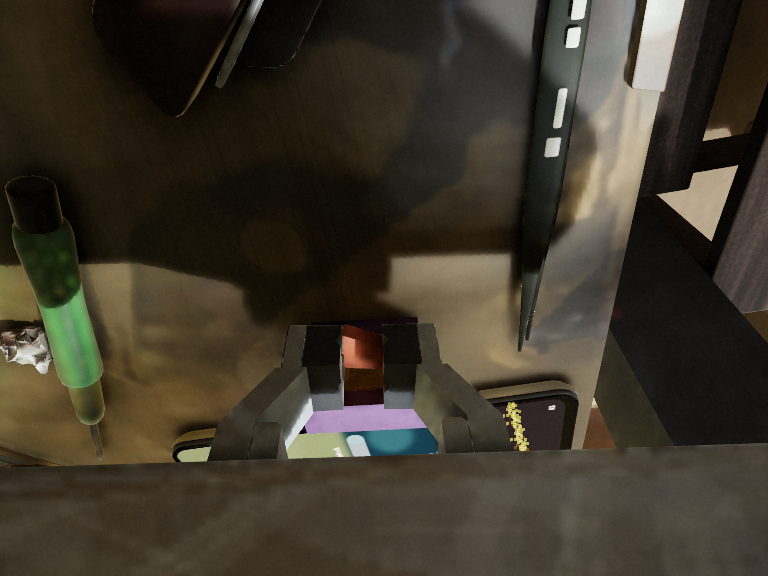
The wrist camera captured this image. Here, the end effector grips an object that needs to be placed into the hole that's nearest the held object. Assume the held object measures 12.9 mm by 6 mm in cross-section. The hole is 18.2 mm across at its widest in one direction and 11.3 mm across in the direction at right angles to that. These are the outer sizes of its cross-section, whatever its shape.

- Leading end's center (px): (364, 362)
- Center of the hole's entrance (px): (370, 371)
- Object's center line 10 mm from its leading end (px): (360, 339)
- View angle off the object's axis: 40 degrees
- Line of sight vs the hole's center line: 39 degrees
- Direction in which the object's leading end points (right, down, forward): [0.06, 0.75, 0.65]
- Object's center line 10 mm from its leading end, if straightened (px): (361, 340)
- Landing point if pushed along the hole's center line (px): (364, 367)
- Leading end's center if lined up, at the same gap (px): (370, 367)
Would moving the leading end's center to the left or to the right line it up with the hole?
Right
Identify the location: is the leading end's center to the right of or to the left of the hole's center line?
Left
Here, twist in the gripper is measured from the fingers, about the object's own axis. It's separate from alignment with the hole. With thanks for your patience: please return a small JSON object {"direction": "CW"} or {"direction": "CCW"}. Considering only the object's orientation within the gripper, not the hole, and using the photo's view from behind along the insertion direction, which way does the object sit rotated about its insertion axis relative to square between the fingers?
{"direction": "CW"}
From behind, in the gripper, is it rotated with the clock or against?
with
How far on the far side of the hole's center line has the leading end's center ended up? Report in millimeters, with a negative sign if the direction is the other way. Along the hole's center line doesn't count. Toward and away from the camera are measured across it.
1.9
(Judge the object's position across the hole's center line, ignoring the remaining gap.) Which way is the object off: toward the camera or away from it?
Away from the camera, 1.9 mm.
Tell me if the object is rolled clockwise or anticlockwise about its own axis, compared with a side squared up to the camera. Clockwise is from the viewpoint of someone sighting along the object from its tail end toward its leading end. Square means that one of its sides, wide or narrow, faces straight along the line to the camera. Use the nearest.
Clockwise
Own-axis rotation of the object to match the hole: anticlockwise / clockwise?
Anticlockwise
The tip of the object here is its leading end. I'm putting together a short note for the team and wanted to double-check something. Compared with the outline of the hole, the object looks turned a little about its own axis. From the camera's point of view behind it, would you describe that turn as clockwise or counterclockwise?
Clockwise
